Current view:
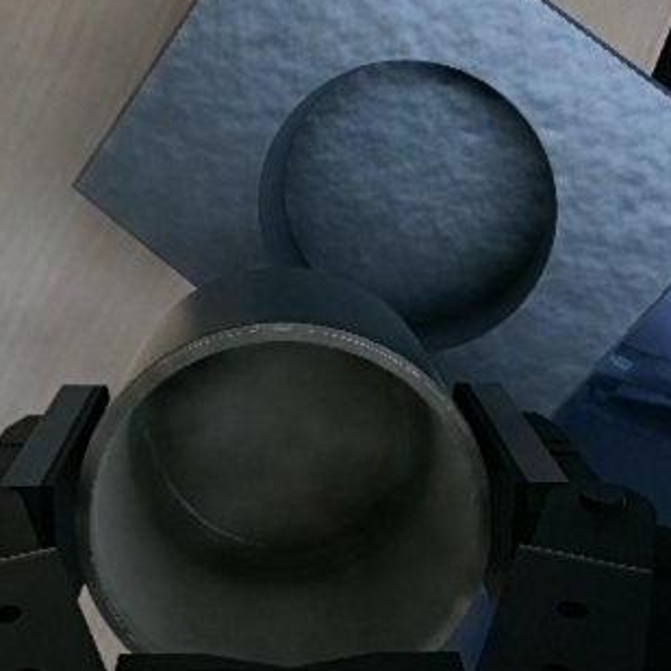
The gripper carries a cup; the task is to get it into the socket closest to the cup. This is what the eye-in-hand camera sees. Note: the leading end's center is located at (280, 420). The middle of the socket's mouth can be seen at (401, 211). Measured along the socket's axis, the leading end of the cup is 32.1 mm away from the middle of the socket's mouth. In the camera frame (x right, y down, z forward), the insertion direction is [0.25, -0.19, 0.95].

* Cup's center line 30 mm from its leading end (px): (282, 497)
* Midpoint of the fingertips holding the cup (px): (281, 446)
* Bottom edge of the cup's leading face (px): (280, 566)
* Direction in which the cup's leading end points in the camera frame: [0.00, -0.18, 0.98]
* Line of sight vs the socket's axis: 12°
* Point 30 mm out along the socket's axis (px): (380, 242)
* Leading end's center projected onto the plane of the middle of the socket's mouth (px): (317, 361)
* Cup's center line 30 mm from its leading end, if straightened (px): (230, 499)
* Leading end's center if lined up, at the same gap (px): (378, 245)

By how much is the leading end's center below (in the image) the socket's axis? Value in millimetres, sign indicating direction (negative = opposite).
+32

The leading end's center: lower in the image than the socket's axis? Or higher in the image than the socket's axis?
Lower

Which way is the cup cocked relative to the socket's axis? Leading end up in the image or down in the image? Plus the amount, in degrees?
Down, 1°

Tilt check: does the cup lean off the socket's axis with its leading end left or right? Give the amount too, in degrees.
Left, 14°

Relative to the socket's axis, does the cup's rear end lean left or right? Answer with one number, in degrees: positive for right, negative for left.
+14

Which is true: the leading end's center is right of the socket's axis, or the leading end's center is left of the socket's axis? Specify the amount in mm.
Left, 16 mm

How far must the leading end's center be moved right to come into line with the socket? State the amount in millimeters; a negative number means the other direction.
+16
